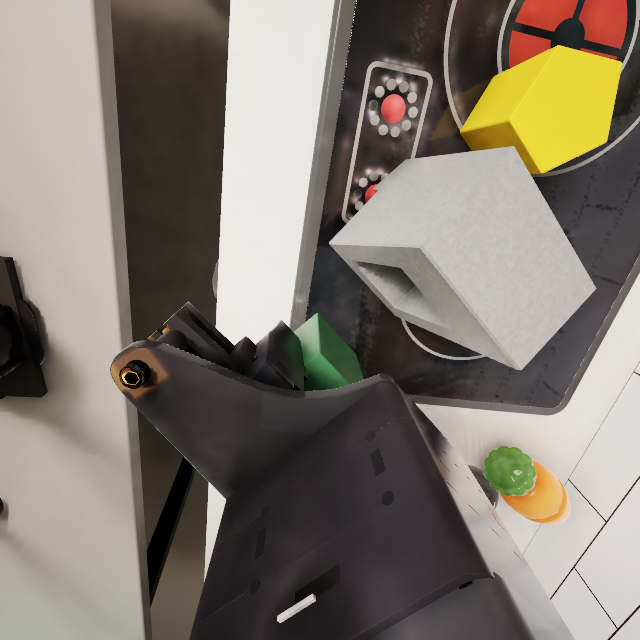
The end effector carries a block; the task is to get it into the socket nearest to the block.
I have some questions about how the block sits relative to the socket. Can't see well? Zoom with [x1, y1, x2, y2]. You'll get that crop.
[220, 200, 480, 460]
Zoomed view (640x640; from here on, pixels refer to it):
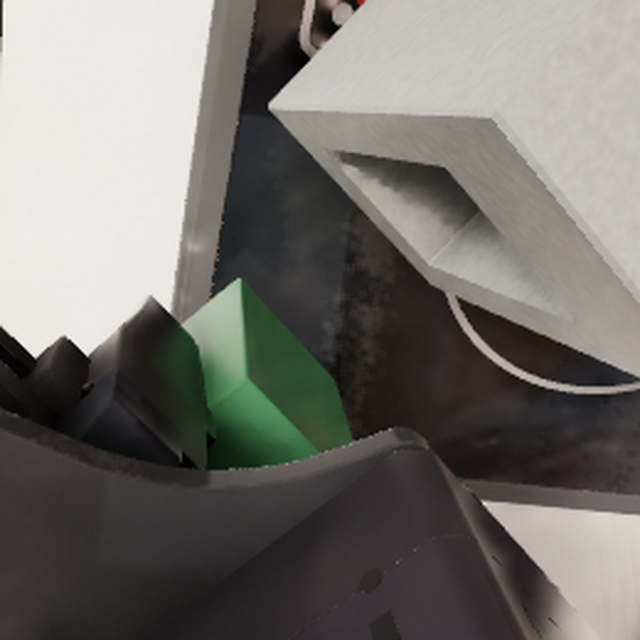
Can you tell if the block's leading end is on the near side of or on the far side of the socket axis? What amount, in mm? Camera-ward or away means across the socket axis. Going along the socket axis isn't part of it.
near side, 3.4 mm
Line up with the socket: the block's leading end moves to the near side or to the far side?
far side
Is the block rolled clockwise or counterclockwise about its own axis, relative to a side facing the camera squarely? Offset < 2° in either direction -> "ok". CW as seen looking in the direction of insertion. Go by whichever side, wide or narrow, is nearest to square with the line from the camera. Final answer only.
clockwise
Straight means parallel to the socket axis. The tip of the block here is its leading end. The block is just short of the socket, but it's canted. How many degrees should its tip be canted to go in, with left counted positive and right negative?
+8.8°
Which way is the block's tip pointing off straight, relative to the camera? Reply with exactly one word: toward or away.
toward
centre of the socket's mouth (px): (435, 225)
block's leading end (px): (299, 379)
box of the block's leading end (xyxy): [239, 275, 375, 509]
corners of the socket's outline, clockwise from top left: (322, 147), (445, 166), (578, 324), (429, 265)
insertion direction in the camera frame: [0.68, -0.73, 0.02]
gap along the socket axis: 31.5 mm
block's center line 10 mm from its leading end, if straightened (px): (253, 428)
